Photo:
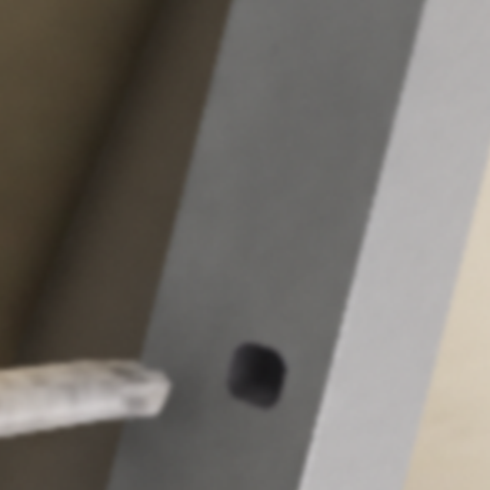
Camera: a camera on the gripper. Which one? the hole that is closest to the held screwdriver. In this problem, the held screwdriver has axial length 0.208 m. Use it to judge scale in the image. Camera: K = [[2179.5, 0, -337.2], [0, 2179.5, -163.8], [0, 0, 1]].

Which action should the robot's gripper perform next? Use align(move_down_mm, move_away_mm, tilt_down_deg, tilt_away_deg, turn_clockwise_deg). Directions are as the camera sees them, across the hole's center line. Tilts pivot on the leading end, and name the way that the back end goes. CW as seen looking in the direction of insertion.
align(-0.2, -4.5, -1, 1, 0)
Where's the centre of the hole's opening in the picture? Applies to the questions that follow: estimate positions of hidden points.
(256, 375)
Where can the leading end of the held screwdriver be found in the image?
(164, 386)
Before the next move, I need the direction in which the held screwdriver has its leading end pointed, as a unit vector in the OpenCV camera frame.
[0.62, 0.14, 0.77]
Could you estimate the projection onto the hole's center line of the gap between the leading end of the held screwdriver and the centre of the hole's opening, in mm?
11.8 mm
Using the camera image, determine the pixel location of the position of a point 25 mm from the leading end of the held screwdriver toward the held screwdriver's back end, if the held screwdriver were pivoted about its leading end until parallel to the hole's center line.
(41, 398)
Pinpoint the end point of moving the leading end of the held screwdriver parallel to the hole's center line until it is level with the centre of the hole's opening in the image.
(216, 381)
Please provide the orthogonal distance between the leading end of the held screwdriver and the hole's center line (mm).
4.5 mm
